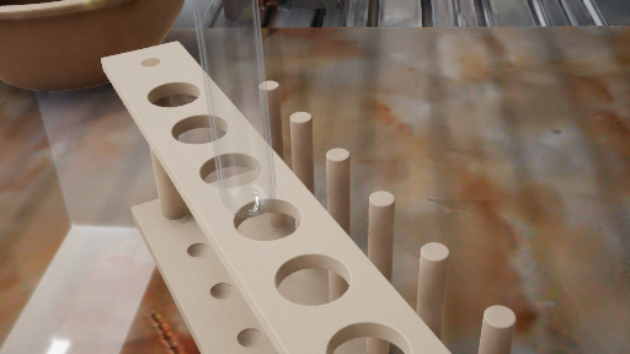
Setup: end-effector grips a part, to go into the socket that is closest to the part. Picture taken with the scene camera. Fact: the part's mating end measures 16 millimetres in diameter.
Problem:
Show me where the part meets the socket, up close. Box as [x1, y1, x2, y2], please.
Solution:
[80, 60, 350, 330]
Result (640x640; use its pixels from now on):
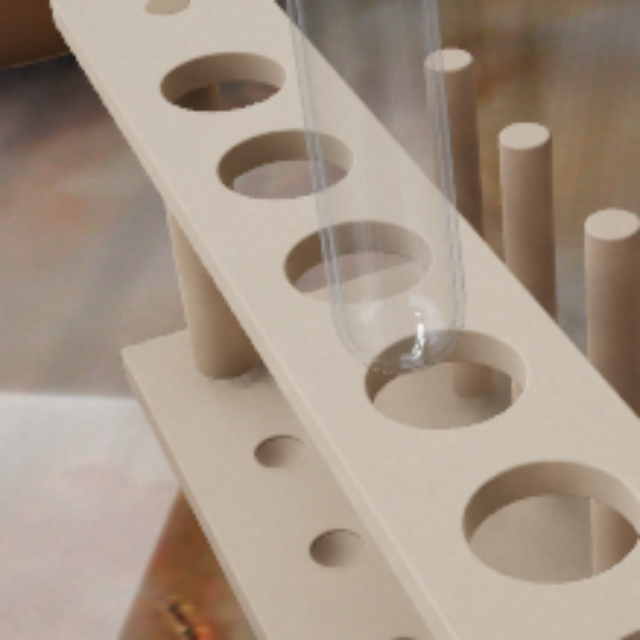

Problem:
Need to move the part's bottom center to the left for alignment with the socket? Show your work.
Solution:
Bottom at [405, 363], socket at [446, 376]
Gap along the axis ≈ 1.5 mm
Pushed straight in, it lands at [406, 372]
Its miss has a component of 39.8 px to the left
Scale that way ≈ 8.23 px/mm
Offset = 39.8 / 8.23 = 4.8 mm
Answer: no

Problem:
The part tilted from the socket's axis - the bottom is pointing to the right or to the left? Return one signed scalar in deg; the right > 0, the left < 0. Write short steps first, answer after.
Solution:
Bottom at [405, 363]
30 mm back along its center line: [379, 144]
If it were straight, that would be at [384, 150]
The difference has a component of 5.2 px to the left
At about 8.94 px/mm, that's 5.2 / 8.94 = 0.6 mm
Its top leans asin(0.6 / 30) = 1° that way, so its bottom points to the right
Answer: 1

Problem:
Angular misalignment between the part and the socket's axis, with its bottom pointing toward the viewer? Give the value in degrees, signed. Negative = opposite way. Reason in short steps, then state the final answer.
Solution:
If it were straight, the part would be seen about 53° from end-on
It's seen about 56° from end-on
Its top leans 56 - 53 = 3° away from the viewer, so its bottom points toward the viewer
Answer: 3

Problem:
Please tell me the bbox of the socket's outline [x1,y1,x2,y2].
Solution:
[365, 328, 527, 428]

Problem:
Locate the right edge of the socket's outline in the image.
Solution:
[527, 369]

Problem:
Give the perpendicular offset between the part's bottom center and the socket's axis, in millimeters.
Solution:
5.1 mm
